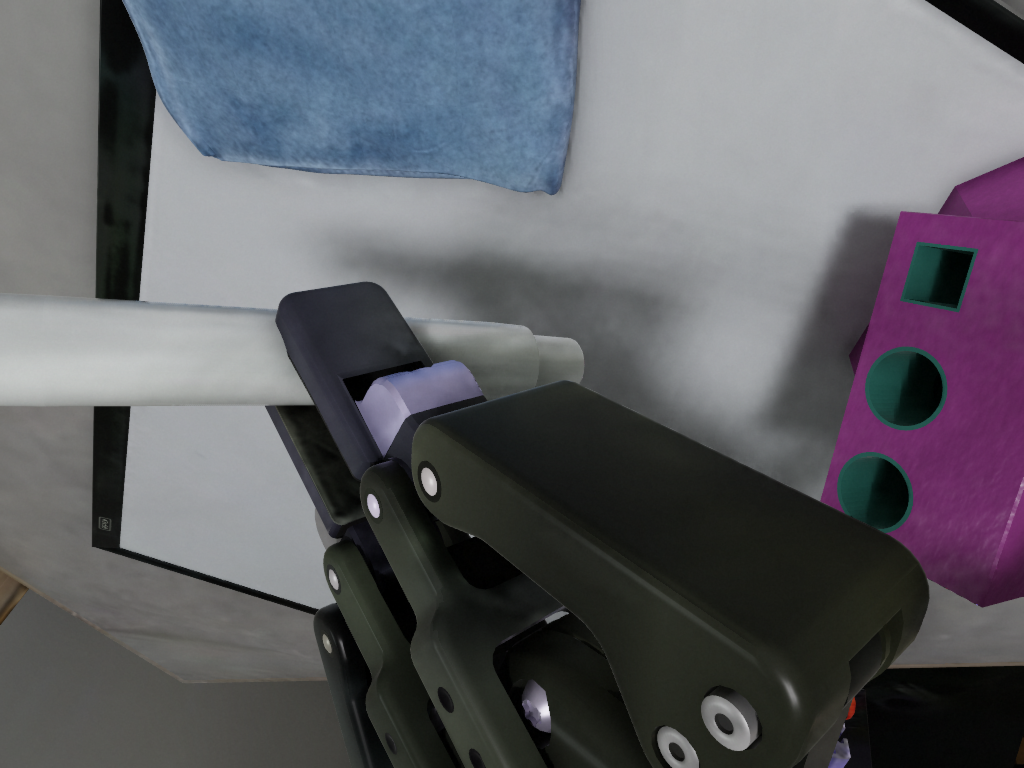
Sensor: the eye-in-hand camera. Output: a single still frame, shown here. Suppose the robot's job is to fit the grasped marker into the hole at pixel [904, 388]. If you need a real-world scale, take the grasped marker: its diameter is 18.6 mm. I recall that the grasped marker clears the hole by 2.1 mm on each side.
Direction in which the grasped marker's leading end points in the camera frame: [0.88, 0.01, 0.48]
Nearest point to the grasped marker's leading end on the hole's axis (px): (604, 383)
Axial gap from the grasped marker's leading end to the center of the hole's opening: 112.9 mm
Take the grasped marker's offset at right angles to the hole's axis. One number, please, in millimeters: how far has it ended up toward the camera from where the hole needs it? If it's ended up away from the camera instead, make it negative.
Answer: -13.6 mm
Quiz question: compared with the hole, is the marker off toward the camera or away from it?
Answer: Away from it
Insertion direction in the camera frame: [0.87, 0.01, 0.49]
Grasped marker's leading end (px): (570, 365)
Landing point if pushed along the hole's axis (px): (863, 374)
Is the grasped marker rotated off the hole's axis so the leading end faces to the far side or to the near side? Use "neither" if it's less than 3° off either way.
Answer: neither
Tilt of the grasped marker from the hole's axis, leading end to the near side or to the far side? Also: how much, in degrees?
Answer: 1° to the near side
